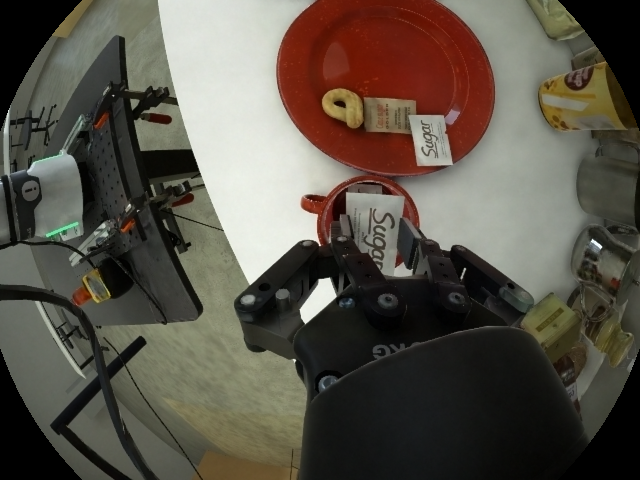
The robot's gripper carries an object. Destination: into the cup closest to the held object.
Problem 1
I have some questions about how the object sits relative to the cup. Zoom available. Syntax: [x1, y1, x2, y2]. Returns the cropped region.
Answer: [270, 170, 450, 350]
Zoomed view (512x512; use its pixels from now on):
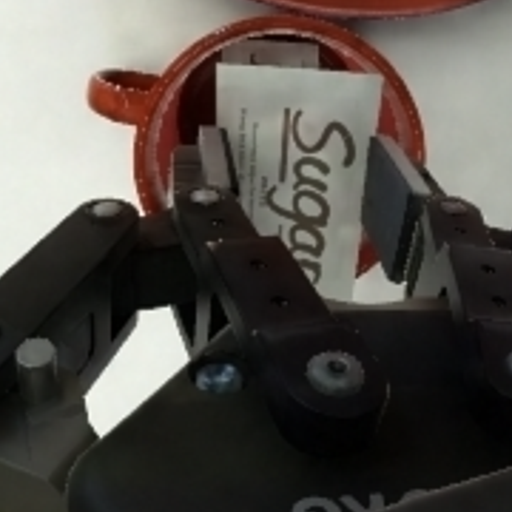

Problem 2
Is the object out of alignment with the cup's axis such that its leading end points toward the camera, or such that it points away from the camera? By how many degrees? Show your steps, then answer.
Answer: Leading end at (288, 194)
10 mm back along its center line: (292, 206)
If it were straight, that would be at (290, 207)
The difference has a component of 0.9 px toward the camera
At about 3.94 px/mm, that's 0.9 / 3.94 = 0.2 mm
Its rear end leans asin(0.2 / 10) = 1° that way, so its leading end points away from the camera
Answer: away, 1 degree

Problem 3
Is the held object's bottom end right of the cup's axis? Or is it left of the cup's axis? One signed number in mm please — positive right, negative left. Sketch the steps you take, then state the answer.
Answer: Leading end at (288, 194), cup at (281, 167)
Gap along the axis ≈ 32.9 mm
Pushed straight in, it lands at (282, 161)
Its miss has a component of 2.1 px right
Scale that way ≈ 3.29 px/mm
Offset = 2.1 / 3.29 = 0.6 mm
Answer: 0.6
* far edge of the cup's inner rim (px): (301, 291)
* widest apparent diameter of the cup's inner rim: 271 px
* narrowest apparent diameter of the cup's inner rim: 263 px
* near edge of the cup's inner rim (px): (254, 29)
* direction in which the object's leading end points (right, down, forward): [0.12, -0.28, 0.95]
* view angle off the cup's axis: 16 degrees
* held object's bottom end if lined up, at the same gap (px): (286, 201)
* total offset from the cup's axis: 1.9 mm
